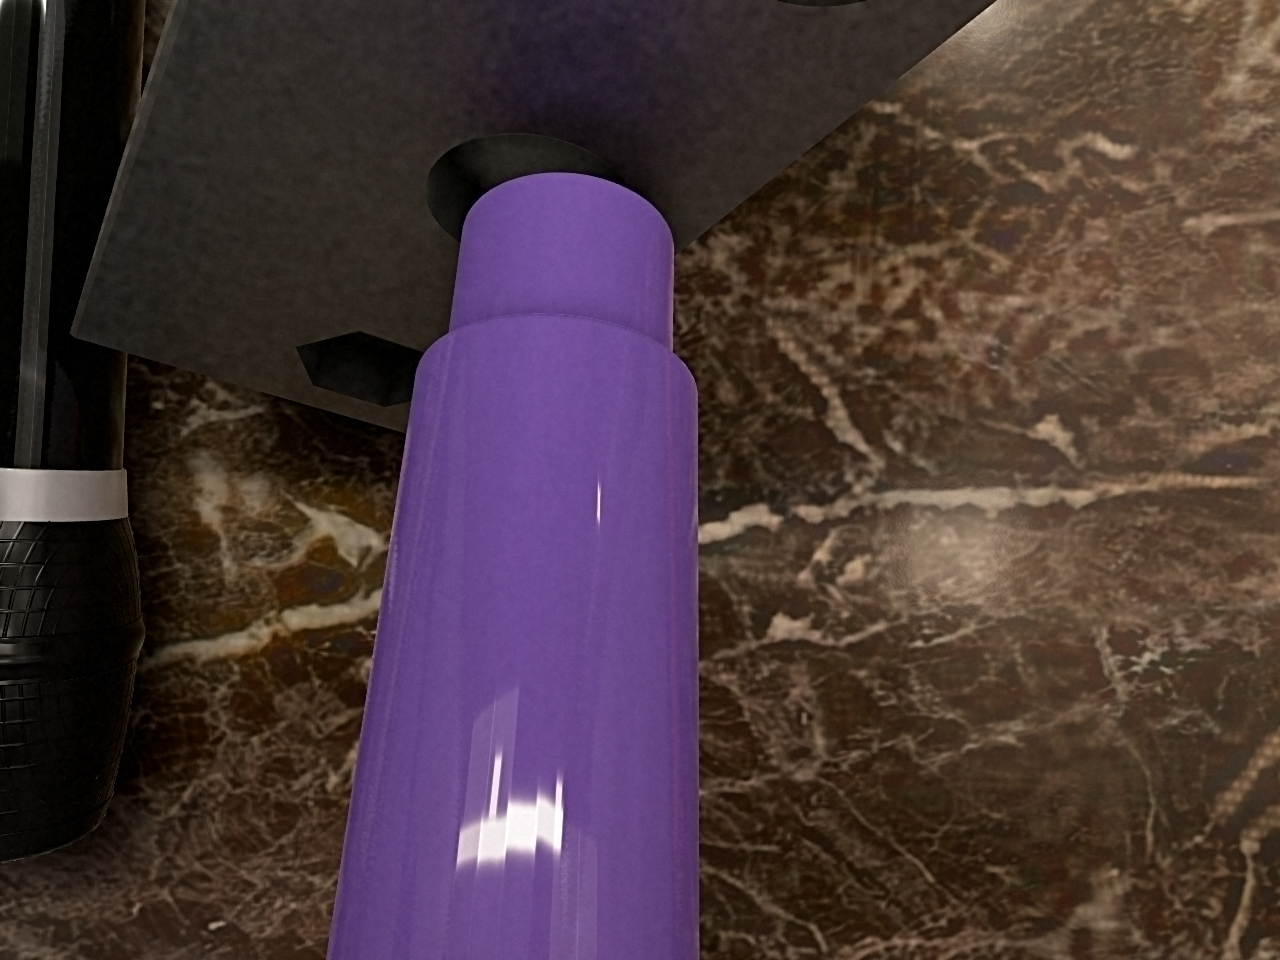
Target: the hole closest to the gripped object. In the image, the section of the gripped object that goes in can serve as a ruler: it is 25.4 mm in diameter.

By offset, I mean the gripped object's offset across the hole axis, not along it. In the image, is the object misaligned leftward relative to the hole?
No
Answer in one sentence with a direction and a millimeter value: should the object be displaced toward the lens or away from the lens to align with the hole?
It should be displaced 4 mm away from the lens.
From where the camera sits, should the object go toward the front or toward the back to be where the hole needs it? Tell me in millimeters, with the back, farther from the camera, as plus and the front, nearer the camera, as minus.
+4 mm
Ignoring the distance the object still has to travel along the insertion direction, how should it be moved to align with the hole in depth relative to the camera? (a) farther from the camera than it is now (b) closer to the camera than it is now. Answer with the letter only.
a
